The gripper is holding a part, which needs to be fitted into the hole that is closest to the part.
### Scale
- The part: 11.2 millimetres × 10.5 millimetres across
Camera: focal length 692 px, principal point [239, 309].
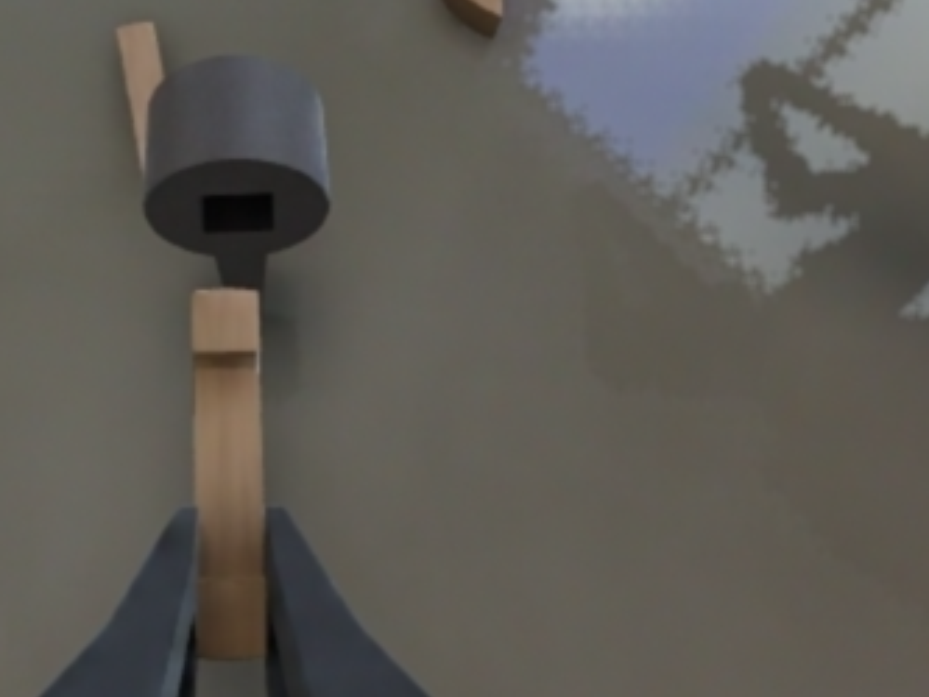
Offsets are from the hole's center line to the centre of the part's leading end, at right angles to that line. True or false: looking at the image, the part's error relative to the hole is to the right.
False
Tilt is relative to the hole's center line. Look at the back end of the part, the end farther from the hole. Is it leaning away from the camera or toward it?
Away
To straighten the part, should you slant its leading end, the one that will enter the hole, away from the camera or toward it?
away
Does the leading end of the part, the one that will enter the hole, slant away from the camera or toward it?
toward
